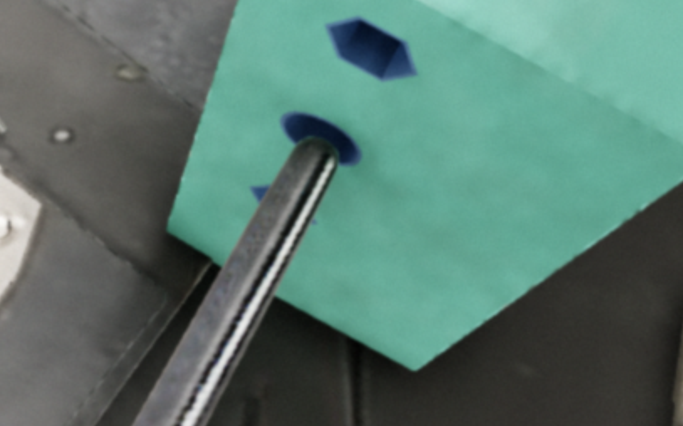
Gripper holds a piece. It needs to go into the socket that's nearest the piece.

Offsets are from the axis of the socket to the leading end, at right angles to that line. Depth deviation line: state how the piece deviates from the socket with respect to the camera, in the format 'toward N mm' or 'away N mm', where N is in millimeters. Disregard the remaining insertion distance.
toward 4.1 mm
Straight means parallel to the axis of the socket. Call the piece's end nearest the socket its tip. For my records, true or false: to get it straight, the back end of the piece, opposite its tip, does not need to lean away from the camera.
True
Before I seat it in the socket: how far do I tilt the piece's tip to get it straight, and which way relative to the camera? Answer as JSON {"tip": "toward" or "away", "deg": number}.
{"tip": "away", "deg": 4}
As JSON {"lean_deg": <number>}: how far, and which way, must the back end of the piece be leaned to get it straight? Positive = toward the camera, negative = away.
{"lean_deg": 4}
